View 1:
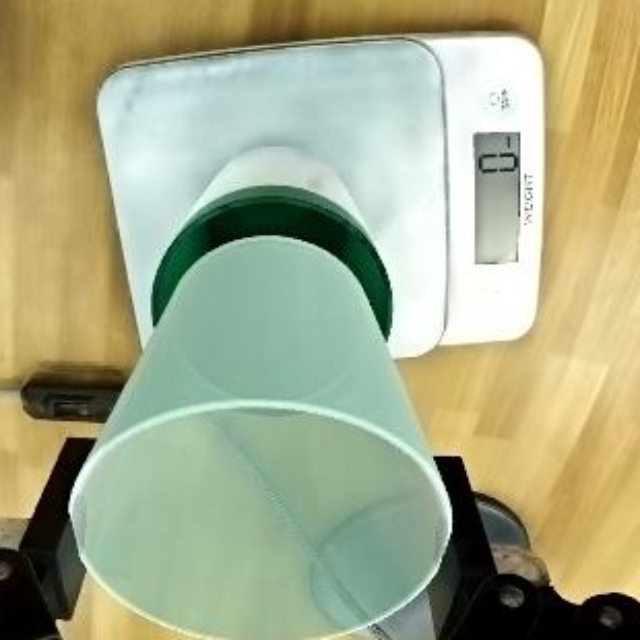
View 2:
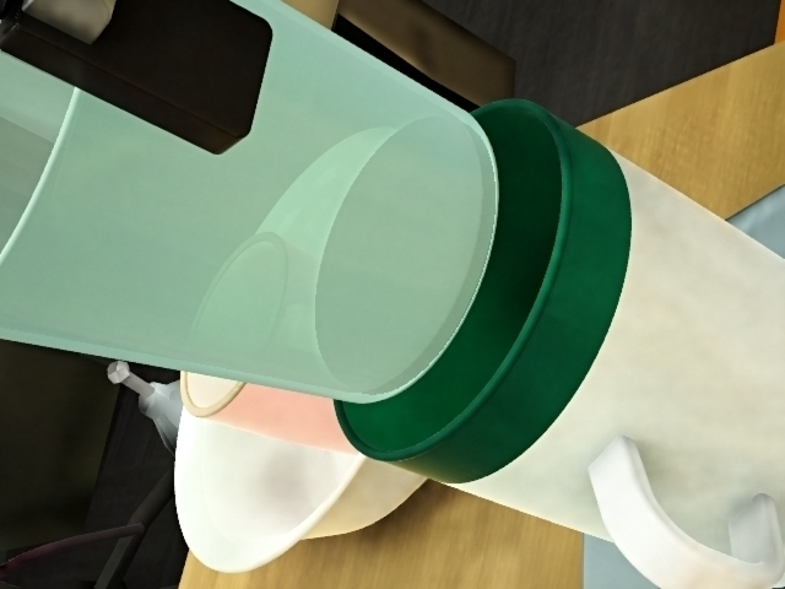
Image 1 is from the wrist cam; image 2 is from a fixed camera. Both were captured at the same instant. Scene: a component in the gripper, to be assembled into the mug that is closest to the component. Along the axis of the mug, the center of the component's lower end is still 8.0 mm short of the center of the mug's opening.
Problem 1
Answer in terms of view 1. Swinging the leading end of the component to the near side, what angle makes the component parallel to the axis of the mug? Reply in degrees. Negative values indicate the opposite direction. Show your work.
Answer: If it were straight, the component would be seen about 27° from end-on
It's seen about 33° from end-on
Its back end leans 33 - 27 = 6° to the far side, so its leading end points to the near side
Answer: -6
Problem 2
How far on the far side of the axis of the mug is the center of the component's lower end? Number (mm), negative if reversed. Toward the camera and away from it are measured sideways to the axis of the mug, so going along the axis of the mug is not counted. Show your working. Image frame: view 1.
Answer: View 1: leading end at (269,324), mug at (271,315)
View 2: leading end at (405,255), mug at (439,275)
Let g be the gap along the axis, d the offset away from view 1's camera, and s the offset to the right in view 1
s ≈ -0.4 mm
In view 1 it looks 2.6 mm out along the axis: 0.44 g + 0.9 d = 2.6
In view 2 it looks 7.5 mm out along the axis: 0.88 g - 0.24 d - 0.4 s = 7.5
Solving: g = 8.1 mm, d = -1.0 mm
Answer: -1.0
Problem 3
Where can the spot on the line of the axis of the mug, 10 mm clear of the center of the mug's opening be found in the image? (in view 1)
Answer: (270,330)
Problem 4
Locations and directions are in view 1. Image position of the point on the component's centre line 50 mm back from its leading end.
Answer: (264,440)
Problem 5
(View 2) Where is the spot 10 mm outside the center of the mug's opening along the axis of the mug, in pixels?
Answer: (397,254)
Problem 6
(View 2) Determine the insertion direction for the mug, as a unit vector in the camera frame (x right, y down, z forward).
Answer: [0.81, 0.38, 0.45]
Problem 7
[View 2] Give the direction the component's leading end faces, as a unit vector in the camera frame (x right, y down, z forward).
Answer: [0.81, 0.29, 0.51]
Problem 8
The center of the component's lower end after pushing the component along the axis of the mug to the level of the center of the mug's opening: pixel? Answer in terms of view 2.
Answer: (439,271)
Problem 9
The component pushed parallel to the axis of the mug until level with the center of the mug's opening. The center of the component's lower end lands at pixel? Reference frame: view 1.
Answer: (270,312)
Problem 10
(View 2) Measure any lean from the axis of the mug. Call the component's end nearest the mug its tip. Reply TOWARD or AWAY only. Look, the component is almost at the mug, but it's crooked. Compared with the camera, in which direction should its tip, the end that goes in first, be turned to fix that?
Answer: TOWARD
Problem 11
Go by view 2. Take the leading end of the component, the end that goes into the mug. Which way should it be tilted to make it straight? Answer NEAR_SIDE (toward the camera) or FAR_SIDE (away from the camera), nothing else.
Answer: NEAR_SIDE
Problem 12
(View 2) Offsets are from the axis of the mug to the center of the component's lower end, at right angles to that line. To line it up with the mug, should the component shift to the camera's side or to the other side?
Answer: the camera's side
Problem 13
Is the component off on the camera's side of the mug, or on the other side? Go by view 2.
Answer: the other side
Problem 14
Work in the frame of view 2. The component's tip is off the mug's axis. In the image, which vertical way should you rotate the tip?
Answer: Down
